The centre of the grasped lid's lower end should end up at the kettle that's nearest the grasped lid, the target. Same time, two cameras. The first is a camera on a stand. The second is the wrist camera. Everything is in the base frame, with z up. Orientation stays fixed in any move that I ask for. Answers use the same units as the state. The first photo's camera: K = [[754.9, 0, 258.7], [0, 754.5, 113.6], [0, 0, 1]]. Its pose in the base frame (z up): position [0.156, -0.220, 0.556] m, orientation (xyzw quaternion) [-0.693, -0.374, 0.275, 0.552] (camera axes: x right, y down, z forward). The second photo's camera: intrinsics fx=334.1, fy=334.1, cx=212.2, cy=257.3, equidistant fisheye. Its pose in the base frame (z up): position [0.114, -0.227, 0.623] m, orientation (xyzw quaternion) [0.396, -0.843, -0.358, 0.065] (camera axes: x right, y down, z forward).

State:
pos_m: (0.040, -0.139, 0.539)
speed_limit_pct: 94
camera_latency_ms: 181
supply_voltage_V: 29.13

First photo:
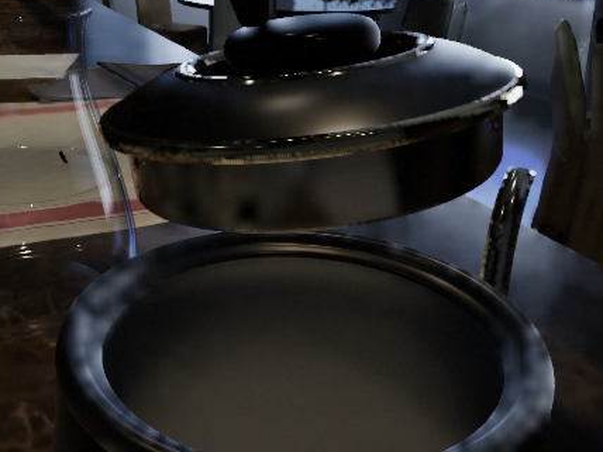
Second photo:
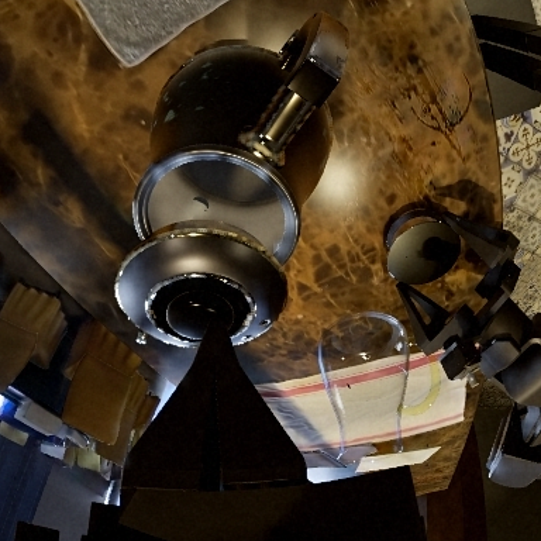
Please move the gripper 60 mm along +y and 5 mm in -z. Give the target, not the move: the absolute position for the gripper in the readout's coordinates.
(0.040, -0.079, 0.534)
